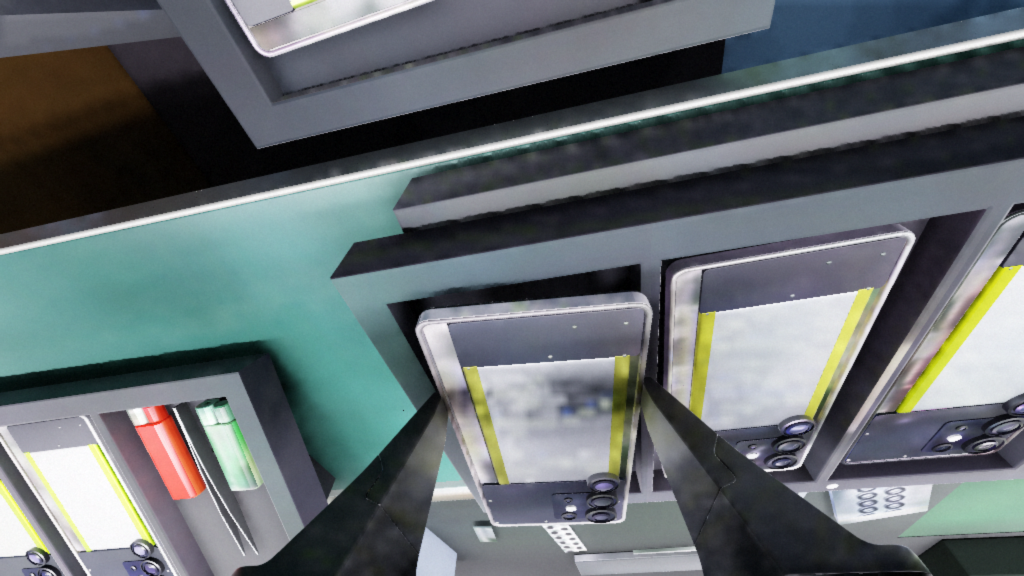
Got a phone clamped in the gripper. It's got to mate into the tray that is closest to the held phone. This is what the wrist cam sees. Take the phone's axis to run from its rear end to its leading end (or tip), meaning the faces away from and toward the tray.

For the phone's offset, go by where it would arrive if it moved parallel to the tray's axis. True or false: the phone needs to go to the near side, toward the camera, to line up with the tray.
False
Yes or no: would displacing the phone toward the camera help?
No
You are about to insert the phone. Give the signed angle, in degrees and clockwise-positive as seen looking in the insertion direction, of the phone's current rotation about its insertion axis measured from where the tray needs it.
+5°
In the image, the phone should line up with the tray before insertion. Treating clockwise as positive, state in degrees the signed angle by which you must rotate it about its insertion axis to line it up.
-5°
